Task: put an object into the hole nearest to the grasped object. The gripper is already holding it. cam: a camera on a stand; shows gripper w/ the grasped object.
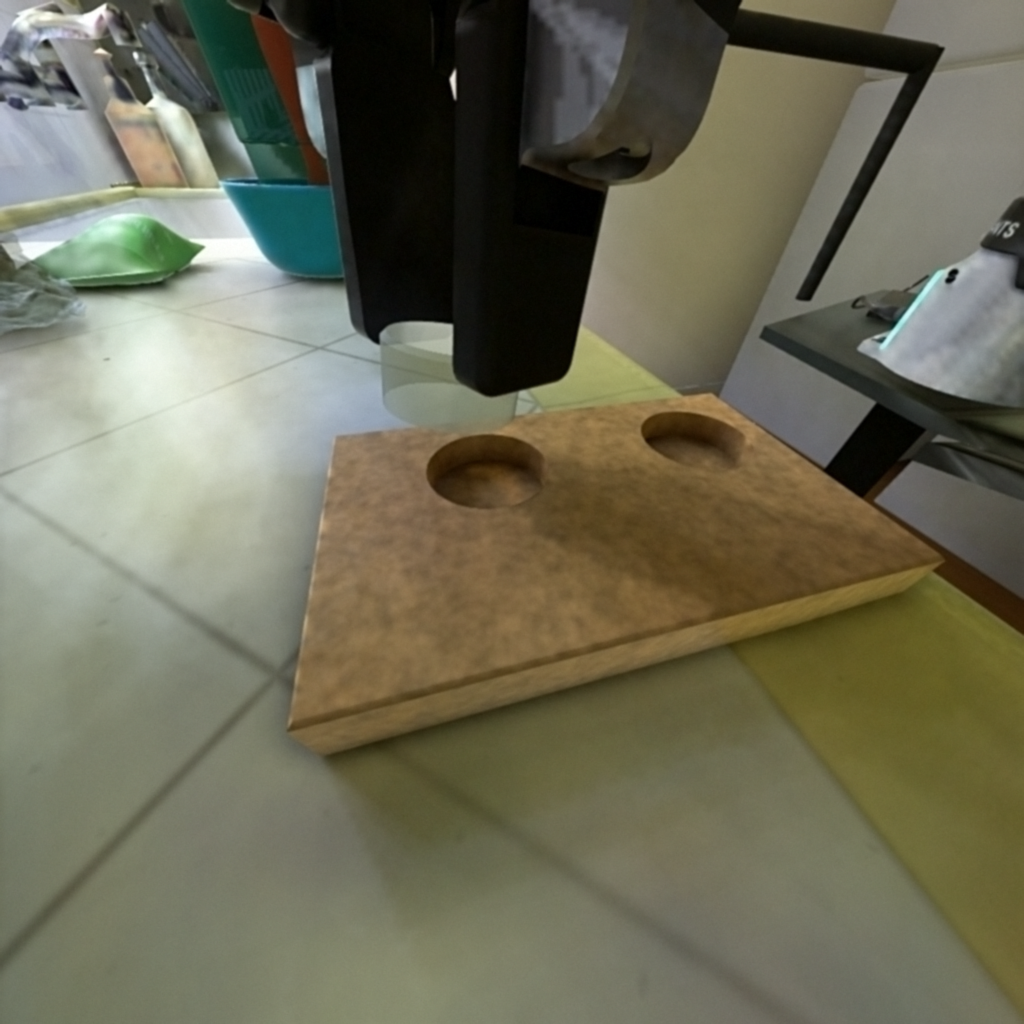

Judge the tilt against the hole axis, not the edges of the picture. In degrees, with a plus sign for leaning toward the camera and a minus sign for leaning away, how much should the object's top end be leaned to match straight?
+7°
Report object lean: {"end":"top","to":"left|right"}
{"end":"top","to":"right"}
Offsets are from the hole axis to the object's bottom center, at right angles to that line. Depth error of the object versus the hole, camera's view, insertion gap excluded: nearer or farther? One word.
farther
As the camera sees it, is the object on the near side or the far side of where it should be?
the far side
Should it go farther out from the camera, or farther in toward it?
Farther in toward the camera, 4.6 mm.
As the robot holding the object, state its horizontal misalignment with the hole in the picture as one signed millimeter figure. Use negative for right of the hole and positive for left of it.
+7.1 mm
